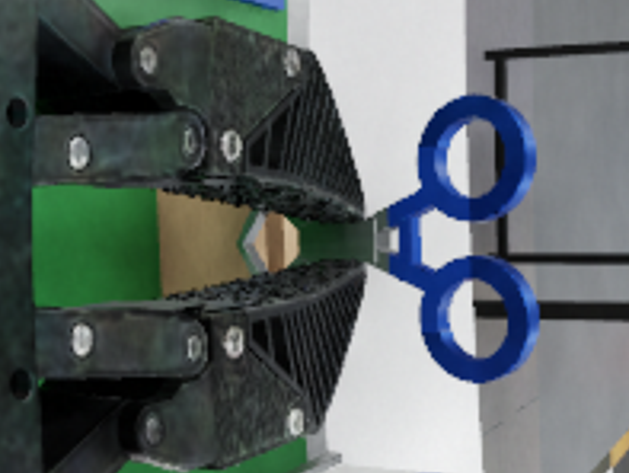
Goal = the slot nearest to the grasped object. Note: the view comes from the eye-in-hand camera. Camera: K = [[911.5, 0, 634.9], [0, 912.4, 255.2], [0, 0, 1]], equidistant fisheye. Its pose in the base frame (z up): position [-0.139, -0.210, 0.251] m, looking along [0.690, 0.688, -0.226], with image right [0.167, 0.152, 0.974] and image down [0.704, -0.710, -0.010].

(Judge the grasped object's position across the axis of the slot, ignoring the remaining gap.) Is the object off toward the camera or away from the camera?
toward the camera
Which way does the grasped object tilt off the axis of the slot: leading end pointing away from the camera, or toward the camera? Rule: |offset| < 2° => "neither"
away
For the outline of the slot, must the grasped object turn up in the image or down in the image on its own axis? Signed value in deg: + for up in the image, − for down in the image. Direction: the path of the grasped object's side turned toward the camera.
-3
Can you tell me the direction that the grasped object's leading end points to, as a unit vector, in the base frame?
[0.08, 0.08, -0.99]
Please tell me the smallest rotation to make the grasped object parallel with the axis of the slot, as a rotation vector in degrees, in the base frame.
[-5, 5, 0]
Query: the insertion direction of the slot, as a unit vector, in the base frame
[0.00, 0.00, -1.00]
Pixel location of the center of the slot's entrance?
(274, 233)
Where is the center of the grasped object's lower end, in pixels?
(241, 243)
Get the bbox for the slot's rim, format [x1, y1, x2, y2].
[263, 182, 286, 285]
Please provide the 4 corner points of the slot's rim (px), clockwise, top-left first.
(263, 182), (282, 182), (286, 282), (268, 285)
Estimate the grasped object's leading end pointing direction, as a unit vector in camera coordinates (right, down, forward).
[-0.94, 0.01, 0.33]
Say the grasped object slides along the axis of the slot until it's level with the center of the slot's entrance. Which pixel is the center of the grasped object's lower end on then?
(233, 243)
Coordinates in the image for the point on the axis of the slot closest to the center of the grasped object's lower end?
(282, 233)
